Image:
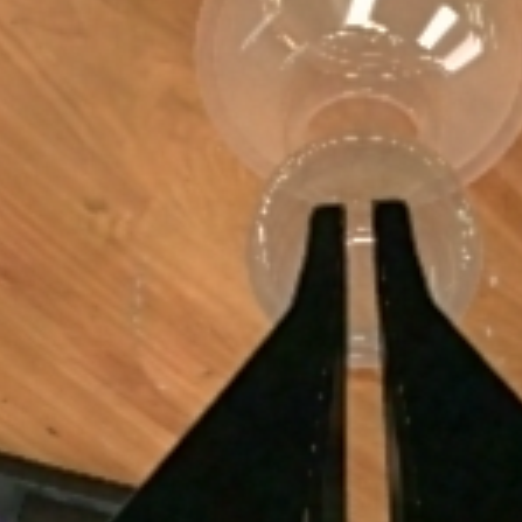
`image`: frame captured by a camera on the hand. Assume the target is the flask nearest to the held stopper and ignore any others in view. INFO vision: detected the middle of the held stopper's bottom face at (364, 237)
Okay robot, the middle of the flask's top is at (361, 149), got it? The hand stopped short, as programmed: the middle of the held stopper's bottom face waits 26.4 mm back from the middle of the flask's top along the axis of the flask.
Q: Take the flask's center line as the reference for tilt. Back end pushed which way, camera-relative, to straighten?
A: Away from the camera.

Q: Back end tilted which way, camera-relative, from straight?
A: Toward the camera.

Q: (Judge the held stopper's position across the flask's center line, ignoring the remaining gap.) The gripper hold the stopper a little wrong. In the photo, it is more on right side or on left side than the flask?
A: Right side

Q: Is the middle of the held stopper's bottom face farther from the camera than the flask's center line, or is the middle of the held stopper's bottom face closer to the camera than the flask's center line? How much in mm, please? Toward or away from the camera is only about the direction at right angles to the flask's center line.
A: 0 mm

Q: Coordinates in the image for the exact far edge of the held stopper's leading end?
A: (357, 341)

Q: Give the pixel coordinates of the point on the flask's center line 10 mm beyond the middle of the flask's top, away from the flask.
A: (359, 181)

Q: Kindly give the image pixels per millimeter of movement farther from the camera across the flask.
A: 4.2

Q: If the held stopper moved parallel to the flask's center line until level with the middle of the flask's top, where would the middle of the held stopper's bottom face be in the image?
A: (370, 148)
